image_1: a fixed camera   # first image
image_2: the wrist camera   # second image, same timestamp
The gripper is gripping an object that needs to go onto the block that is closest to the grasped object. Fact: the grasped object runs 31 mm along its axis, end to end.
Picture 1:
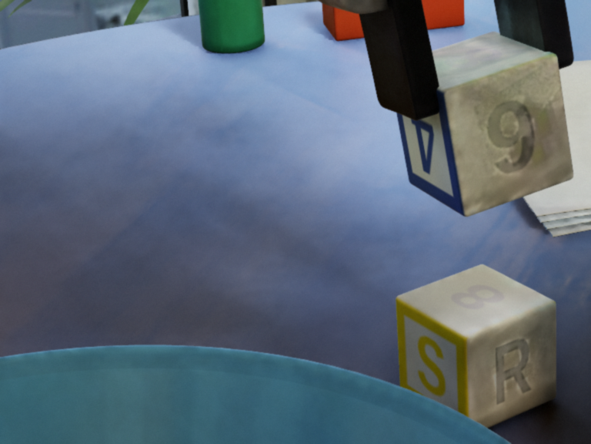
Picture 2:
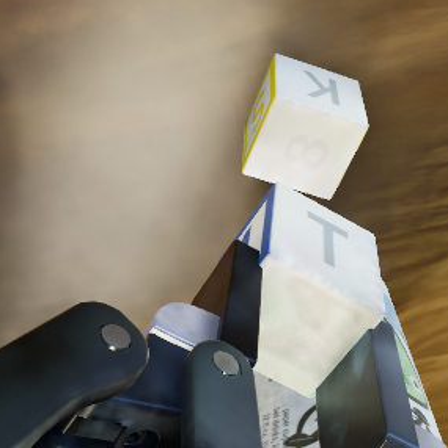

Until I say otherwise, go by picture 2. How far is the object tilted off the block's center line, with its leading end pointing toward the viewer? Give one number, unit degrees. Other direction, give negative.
-7
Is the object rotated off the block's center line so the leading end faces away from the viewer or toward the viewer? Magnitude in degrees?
7° away
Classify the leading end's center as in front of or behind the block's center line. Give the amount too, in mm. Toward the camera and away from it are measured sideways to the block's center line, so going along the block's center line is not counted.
7 mm behind
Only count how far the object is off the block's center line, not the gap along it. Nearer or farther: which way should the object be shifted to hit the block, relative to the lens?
Nearer
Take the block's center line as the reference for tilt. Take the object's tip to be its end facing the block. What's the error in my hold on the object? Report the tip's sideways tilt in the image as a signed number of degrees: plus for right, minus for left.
3°
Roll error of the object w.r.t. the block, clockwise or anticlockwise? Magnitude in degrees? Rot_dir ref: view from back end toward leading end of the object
10° clockwise
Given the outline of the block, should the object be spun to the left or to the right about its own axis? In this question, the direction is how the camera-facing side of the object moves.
left
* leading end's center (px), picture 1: (490, 182)
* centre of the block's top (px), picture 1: (474, 297)
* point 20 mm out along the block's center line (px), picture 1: (473, 225)
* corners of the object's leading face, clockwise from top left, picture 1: (407, 184), (512, 147), (577, 179), (465, 219)
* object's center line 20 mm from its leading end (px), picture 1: (477, 104)
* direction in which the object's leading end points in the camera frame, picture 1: [0.19, 0.90, 0.38]
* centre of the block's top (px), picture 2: (304, 150)
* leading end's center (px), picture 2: (295, 248)
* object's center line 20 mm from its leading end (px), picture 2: (293, 297)
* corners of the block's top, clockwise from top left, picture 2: (275, 94), (371, 125), (330, 202), (240, 175)
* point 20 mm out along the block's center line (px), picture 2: (307, 191)
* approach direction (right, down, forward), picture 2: [-0.01, -0.50, 0.87]
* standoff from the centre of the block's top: 35 mm
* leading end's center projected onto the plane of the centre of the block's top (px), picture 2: (290, 171)
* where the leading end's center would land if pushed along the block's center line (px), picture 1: (492, 310)
